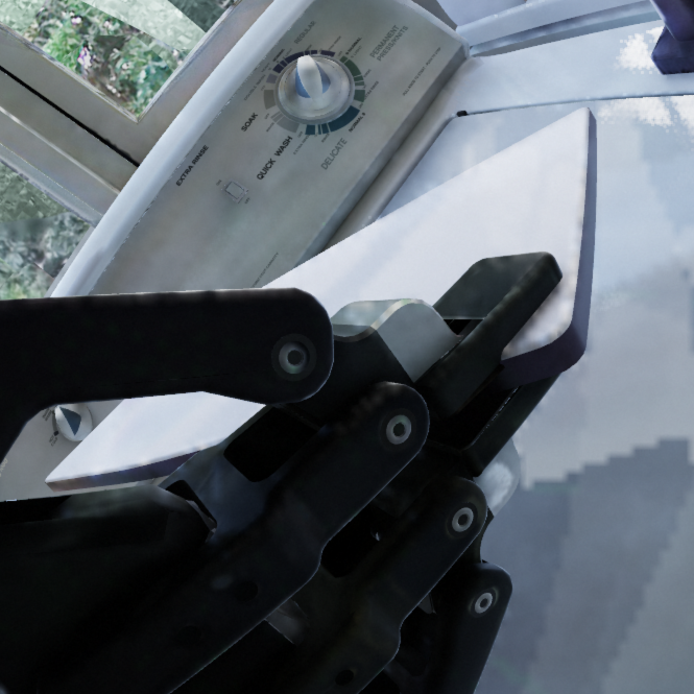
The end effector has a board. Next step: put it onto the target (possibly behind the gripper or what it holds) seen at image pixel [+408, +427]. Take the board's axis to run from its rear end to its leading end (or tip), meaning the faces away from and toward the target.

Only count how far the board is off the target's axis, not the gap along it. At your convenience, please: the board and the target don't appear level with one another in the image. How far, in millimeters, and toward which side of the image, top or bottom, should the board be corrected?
Toward the top, 0.8 mm
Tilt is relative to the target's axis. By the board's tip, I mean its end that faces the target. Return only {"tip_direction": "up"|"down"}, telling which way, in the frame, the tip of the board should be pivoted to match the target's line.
{"tip_direction": "up"}
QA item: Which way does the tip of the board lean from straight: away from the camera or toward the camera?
The tip leans 8° toward the camera.
